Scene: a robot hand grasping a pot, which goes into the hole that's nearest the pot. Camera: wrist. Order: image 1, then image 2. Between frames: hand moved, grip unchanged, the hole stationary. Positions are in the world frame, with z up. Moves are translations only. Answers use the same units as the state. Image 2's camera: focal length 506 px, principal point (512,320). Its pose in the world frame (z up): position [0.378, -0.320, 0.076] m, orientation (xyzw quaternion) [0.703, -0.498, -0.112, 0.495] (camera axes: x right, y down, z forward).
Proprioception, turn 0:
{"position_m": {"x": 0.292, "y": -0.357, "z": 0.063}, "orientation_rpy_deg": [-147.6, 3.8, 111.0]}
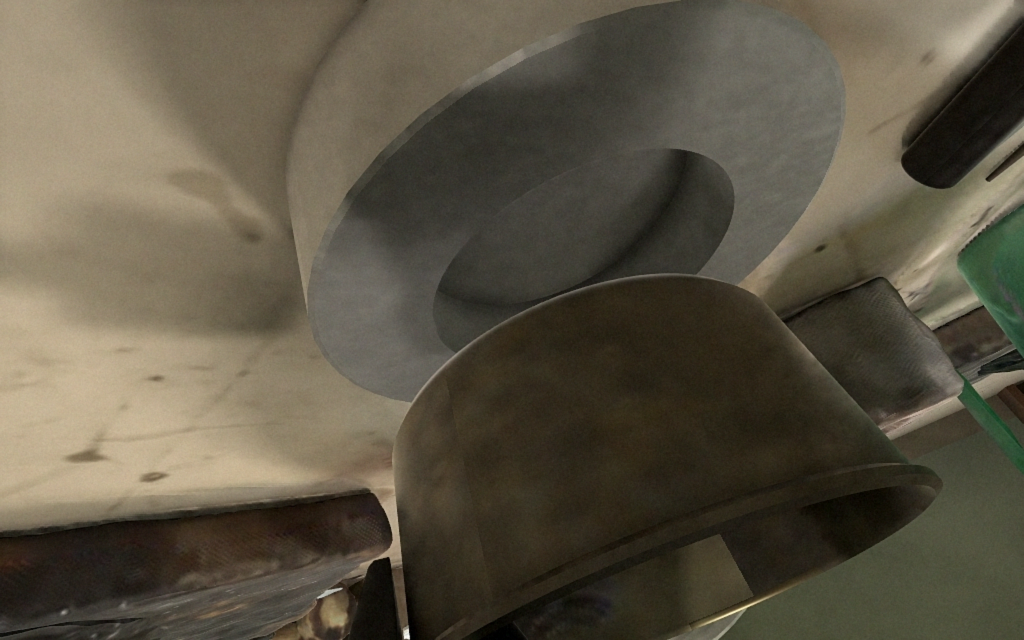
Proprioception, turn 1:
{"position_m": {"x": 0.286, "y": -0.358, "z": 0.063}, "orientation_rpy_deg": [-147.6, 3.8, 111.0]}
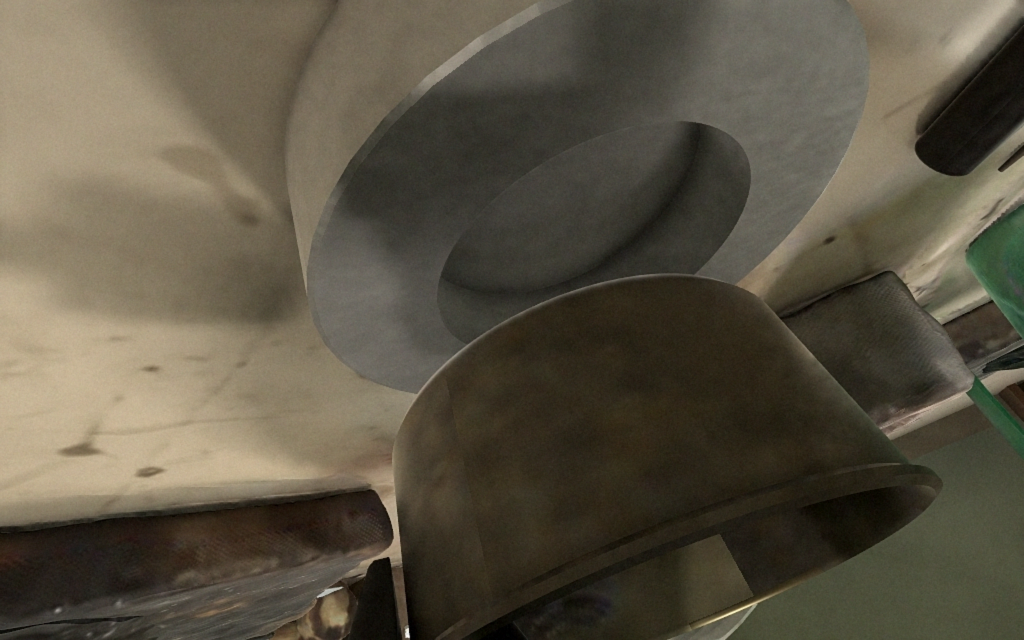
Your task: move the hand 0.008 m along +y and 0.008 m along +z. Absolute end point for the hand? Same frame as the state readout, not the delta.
{"x": 0.286, "y": -0.350, "z": 0.071}
